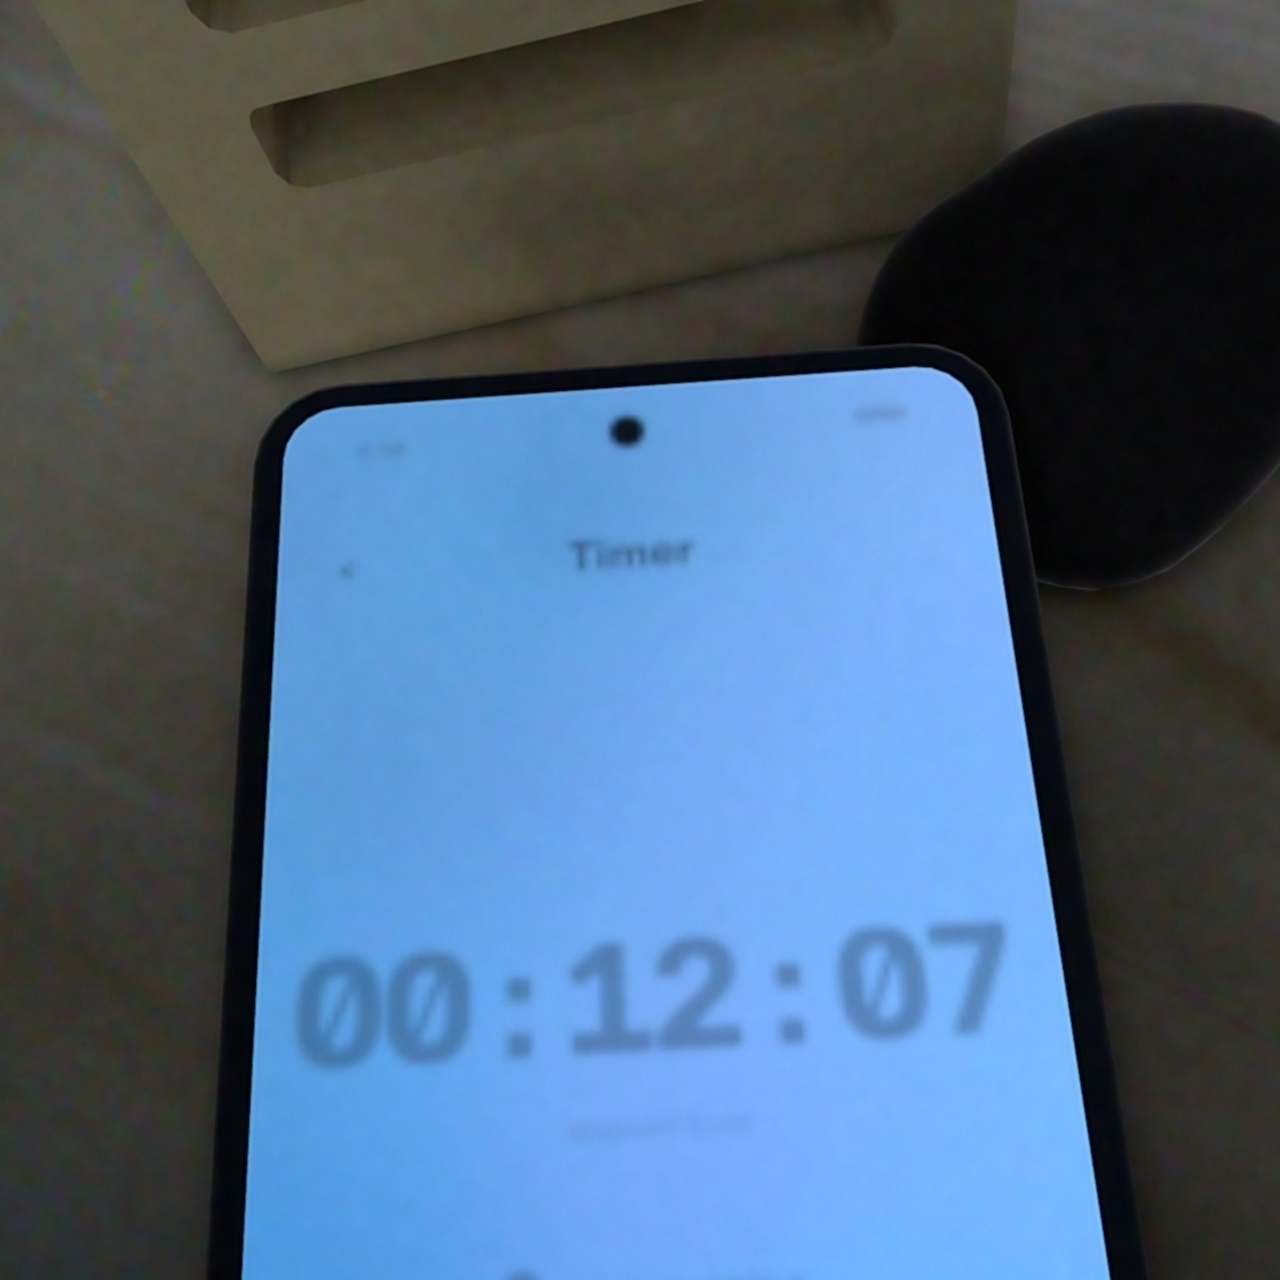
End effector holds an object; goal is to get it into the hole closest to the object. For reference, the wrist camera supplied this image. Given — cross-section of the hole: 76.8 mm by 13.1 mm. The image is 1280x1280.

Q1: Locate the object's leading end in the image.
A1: [626, 383]

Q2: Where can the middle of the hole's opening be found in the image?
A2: [575, 80]

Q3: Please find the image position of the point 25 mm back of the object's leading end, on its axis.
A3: [637, 608]

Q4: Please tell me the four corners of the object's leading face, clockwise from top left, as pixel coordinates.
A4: [293, 380], [958, 333], [943, 387], [321, 430]

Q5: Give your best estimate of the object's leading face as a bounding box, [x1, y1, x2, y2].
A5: [293, 333, 958, 430]

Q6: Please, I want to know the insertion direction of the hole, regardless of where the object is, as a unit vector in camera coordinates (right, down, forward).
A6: [-0.14, -0.87, 0.47]

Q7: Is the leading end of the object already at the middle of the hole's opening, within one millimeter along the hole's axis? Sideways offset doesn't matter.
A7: no

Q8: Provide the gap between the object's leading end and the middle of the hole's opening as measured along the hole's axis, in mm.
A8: 45.4

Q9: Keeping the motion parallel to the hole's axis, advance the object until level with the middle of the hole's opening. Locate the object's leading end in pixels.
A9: [573, 84]

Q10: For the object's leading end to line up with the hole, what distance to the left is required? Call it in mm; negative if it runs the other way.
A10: -0.3

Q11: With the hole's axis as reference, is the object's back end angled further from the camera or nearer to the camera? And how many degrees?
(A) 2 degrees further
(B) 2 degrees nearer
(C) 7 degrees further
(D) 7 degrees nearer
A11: C

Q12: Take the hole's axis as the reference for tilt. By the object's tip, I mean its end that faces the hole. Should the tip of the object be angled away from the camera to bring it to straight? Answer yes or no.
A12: yes

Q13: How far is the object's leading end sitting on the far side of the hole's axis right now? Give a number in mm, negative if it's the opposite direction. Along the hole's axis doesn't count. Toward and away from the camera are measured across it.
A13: 0.5

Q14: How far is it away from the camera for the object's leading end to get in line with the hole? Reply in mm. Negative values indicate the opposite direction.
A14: -0.5

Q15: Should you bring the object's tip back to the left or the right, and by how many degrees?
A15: The left, 6°

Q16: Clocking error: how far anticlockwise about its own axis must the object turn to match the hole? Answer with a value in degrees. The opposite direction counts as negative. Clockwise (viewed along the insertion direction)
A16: 5
